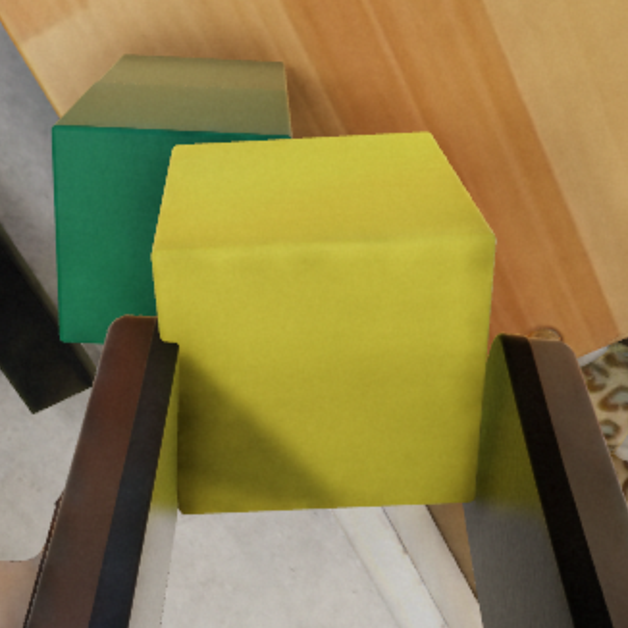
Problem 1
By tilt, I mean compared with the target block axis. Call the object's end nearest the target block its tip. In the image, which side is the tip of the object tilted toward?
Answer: Left
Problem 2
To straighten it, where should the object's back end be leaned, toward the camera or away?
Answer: It should be leaned toward the camera.
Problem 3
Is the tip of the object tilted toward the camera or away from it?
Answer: toward
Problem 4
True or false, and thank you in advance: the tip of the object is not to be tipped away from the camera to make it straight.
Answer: False
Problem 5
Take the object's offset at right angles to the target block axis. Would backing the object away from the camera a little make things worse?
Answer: No
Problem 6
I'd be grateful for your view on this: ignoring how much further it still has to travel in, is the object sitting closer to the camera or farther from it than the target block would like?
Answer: closer
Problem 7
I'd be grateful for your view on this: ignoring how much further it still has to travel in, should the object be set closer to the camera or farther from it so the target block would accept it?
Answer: farther
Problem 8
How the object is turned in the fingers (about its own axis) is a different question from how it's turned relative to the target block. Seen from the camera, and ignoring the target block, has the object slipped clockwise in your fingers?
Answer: No
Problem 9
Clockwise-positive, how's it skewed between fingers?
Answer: -6°
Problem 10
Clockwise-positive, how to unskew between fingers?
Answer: +6°
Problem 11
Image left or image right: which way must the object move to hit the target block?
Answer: Image left
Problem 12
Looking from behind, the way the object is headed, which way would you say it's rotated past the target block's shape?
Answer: Counterclockwise.
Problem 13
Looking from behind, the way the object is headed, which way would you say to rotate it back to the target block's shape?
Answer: Clockwise.
